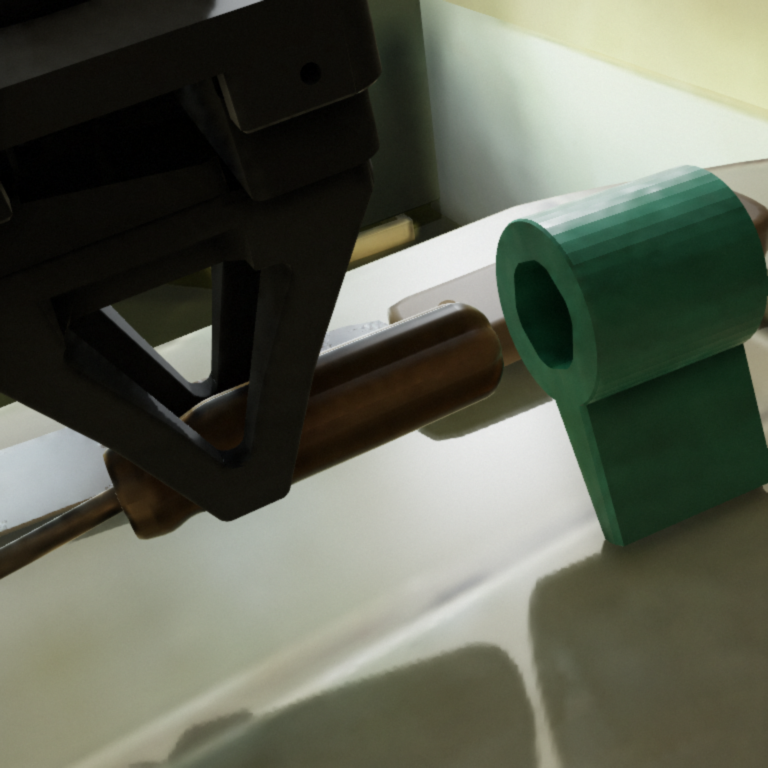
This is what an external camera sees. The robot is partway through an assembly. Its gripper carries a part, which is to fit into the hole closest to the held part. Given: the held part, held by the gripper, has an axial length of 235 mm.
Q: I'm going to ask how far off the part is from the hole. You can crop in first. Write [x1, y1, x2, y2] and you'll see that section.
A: [290, 160, 640, 510]
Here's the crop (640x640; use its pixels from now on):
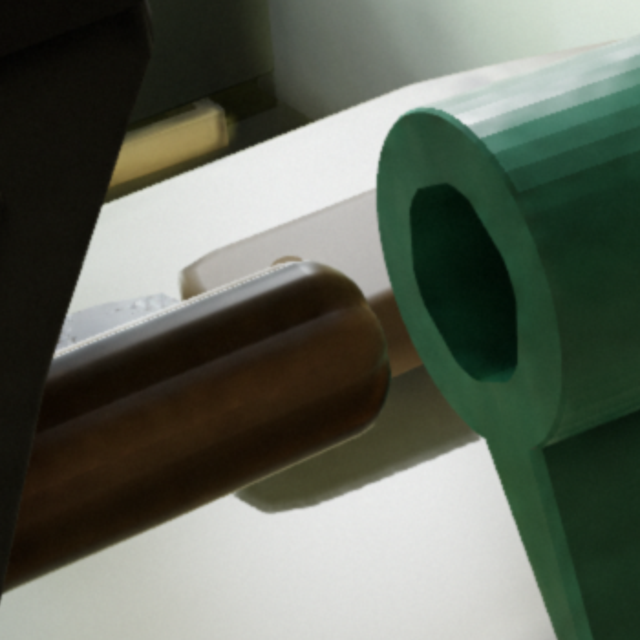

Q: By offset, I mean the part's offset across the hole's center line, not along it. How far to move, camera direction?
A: 4 mm toward the camera.

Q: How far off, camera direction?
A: 4 mm too far from the camera.

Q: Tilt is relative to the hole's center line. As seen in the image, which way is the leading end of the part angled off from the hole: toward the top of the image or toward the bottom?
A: top

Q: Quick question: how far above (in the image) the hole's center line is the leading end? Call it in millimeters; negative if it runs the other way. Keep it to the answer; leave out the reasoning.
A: -1

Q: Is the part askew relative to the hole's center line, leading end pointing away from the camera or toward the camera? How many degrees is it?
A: Toward, 3°

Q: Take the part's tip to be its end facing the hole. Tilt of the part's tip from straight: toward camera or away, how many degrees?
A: Toward, 3°
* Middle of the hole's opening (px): (461, 284)
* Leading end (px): (371, 323)
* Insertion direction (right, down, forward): [0.91, -0.33, 0.24]
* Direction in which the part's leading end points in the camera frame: [0.89, -0.41, 0.19]
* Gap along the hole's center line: 10 mm
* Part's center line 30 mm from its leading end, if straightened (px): (137, 408)
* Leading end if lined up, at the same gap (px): (382, 313)
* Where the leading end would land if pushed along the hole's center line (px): (449, 295)
